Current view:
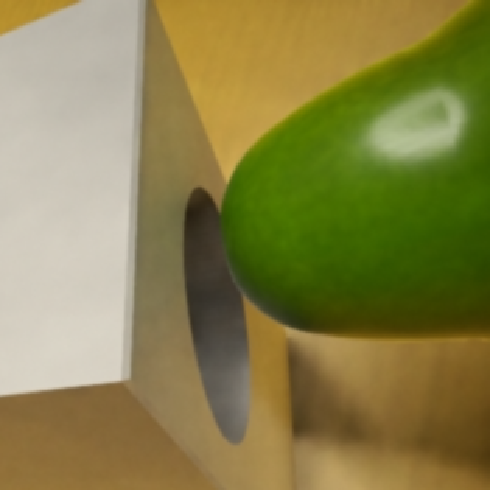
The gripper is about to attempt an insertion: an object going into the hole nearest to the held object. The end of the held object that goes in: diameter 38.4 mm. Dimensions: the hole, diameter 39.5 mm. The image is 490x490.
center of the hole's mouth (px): (221, 315)
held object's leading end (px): (226, 249)
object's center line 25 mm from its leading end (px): (428, 198)
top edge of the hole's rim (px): (201, 186)
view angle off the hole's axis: 78°
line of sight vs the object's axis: 85°
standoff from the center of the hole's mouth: 3 mm
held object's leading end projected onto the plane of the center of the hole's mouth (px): (203, 254)
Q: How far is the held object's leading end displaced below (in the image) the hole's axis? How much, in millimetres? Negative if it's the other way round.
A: -9
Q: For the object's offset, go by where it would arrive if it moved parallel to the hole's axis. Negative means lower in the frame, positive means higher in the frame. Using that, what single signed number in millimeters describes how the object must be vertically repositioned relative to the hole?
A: -9 mm
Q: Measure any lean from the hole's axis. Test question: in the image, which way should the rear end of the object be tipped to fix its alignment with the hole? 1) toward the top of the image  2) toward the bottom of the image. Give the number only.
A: 2
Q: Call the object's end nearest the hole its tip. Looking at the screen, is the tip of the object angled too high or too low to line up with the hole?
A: Too low
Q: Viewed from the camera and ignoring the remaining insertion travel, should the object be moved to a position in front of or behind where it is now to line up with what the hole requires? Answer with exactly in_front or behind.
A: behind
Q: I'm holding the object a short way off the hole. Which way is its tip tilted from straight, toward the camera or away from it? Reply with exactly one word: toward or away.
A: toward
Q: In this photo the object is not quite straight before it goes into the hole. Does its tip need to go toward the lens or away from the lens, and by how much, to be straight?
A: Away from the lens, 5°
